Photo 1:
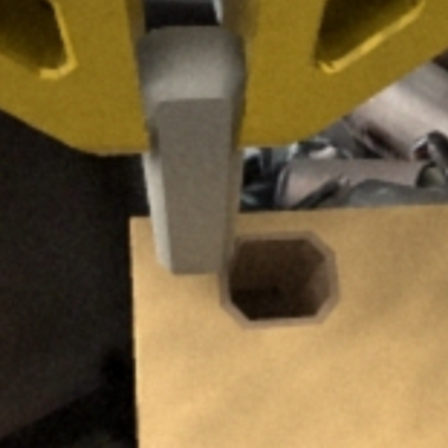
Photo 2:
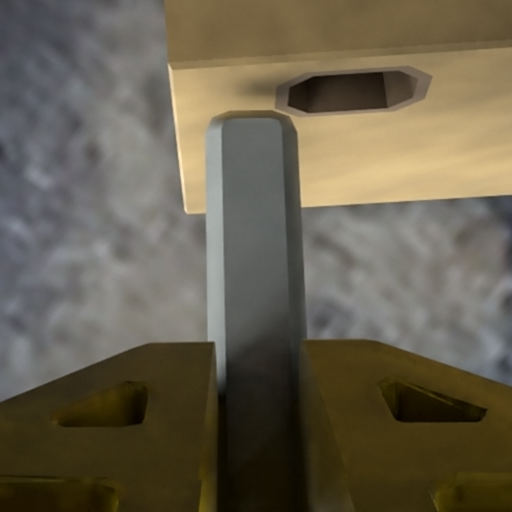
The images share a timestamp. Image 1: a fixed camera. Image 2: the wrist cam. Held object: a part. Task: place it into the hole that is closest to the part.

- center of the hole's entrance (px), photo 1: [278, 278]
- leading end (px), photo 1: [195, 253]
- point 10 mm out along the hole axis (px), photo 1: [295, 250]
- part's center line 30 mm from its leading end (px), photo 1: [192, 94]
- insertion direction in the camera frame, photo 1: [-0.16, 0.35, 0.92]
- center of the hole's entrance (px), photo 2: [351, 92]
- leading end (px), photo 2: [250, 117]
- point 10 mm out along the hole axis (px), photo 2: [366, 210]
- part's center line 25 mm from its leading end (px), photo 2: [260, 437]
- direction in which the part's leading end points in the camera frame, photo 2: [0.02, -0.88, 0.47]
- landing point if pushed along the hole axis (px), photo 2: [247, 88]
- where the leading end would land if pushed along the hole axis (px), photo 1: [194, 260]

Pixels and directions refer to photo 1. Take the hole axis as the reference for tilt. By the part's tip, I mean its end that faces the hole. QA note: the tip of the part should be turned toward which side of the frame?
Left

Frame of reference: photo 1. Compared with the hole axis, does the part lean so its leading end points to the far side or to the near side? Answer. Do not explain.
near side

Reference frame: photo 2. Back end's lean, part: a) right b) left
b

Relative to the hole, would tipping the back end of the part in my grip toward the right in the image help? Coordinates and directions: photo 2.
Yes
